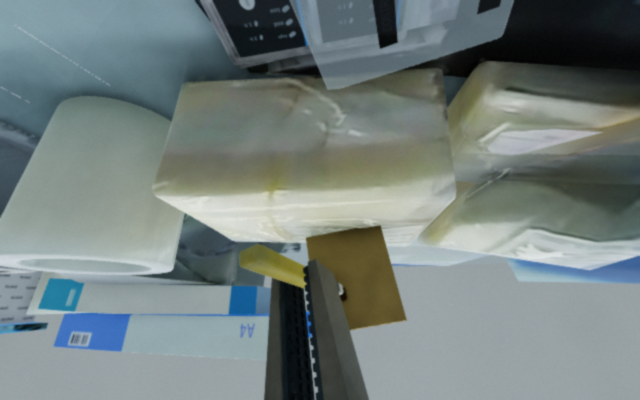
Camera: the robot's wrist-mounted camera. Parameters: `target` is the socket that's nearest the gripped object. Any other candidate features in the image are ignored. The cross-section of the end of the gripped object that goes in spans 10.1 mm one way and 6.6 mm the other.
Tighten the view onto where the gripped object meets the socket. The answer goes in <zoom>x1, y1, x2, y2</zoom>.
<zoom>290, 240, 390, 340</zoom>
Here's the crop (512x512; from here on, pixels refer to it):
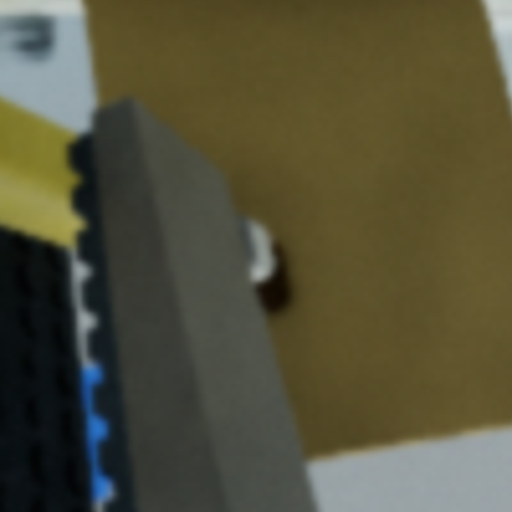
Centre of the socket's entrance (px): (236, 277)
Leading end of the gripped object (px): (238, 261)
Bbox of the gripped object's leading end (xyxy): [197, 223, 280, 299]
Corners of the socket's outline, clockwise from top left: (180, 247), (278, 229), (294, 308), (193, 326)
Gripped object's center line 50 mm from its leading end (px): (27, 174)
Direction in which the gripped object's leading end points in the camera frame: [0.44, 0.45, 0.78]
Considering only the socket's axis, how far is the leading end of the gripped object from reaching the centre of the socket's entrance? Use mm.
Unclear from nearly end-on: roughly 0 to 15 mm. A look from the side would settle it.
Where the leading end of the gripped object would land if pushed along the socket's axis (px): (243, 264)
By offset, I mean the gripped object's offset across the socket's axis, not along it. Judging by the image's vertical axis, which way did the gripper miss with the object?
Up
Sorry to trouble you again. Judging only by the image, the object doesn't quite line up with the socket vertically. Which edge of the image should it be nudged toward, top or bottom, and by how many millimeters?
Bottom, 1.5 mm
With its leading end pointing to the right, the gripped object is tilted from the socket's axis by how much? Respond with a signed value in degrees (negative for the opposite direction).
+19
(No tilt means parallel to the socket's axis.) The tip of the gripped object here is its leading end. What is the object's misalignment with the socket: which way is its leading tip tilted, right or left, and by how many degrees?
Right, 19 degrees
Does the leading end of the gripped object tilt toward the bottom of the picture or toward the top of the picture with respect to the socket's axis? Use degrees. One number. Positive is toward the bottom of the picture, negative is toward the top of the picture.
+7
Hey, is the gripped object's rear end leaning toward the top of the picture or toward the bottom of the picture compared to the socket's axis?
Up
